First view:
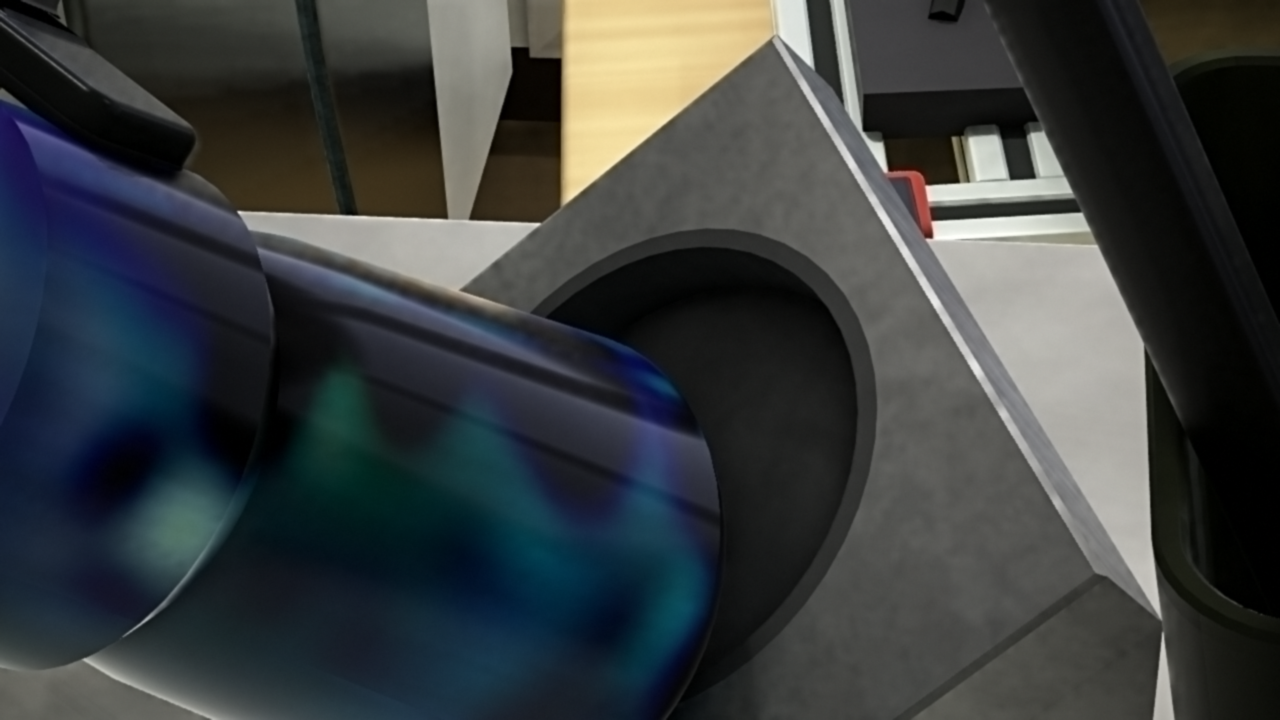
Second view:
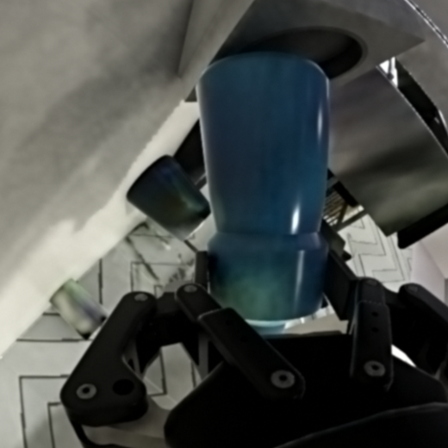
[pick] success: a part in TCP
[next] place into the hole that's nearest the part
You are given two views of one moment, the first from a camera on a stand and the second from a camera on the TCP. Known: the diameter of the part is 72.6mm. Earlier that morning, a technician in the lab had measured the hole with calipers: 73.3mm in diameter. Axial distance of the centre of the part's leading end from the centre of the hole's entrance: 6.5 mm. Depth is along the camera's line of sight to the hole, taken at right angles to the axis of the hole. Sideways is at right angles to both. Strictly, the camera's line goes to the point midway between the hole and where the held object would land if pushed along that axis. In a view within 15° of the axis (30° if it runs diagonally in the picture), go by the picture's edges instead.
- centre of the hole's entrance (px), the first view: [641, 467]
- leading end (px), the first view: [540, 580]
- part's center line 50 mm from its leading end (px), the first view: [303, 493]
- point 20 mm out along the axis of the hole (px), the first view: [565, 414]
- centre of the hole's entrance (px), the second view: [299, 63]
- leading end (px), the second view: [262, 78]
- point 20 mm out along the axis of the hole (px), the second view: [307, 96]
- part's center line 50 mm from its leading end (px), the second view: [266, 167]
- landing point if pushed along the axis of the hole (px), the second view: [260, 68]
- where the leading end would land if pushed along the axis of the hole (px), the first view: [565, 596]
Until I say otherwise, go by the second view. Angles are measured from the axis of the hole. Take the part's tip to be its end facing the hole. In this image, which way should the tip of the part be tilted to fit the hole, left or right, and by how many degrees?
Left, 7.8 degrees
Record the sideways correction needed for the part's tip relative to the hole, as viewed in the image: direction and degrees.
Left, 7.8°
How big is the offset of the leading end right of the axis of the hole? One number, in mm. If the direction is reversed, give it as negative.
-22
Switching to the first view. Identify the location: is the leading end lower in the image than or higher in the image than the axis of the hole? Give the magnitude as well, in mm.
lower, 22 mm
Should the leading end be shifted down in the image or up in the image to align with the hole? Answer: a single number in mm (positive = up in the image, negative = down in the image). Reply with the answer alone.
+22
